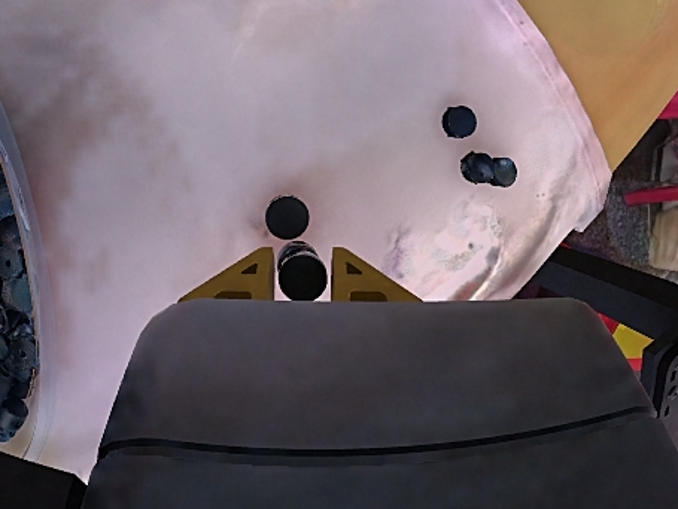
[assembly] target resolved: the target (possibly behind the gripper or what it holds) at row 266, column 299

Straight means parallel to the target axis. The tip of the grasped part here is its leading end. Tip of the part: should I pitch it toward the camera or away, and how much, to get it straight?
Toward, 6°
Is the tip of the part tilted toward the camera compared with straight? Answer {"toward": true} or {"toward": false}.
{"toward": false}
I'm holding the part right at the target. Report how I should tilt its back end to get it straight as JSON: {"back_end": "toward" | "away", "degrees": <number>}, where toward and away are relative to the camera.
{"back_end": "away", "degrees": 6}
